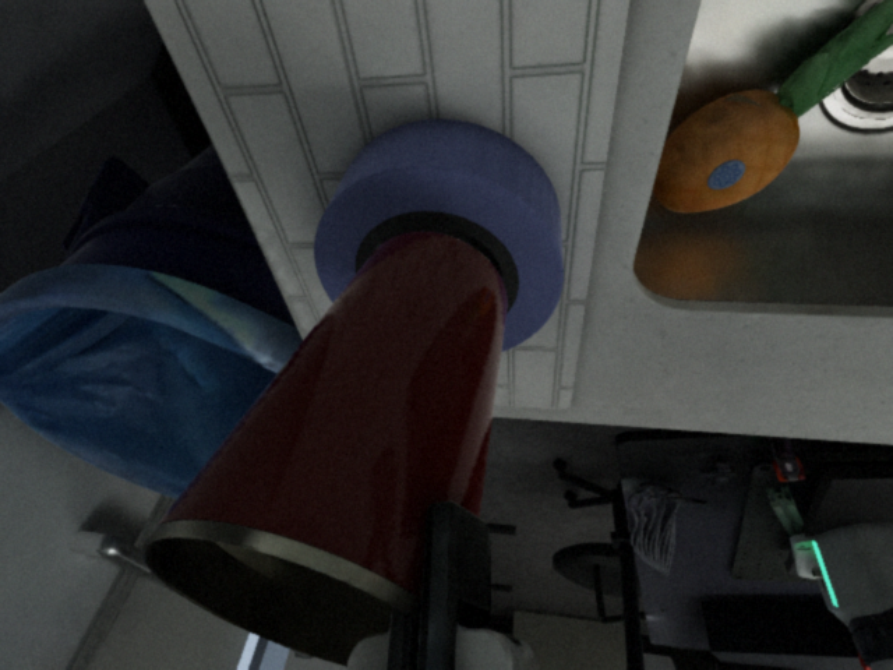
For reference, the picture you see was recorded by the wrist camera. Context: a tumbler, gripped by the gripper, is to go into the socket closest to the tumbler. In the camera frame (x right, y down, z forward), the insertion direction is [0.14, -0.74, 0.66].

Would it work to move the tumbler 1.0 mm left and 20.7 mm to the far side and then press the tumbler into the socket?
Not yet. Swing the tumbler's tail end 7 deg right and 4 deg to the far side, pivoting on its leading end. Then make that move, and guide it straight in.
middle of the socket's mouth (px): [435, 281]
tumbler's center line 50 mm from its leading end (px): [403, 370]
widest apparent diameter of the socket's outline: 136 px
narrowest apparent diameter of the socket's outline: 100 px
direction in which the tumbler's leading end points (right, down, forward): [0.24, -0.66, 0.71]
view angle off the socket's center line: 43 deg
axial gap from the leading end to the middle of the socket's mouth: 31.2 mm
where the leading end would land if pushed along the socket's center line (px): [444, 253]
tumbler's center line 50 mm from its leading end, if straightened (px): [416, 378]
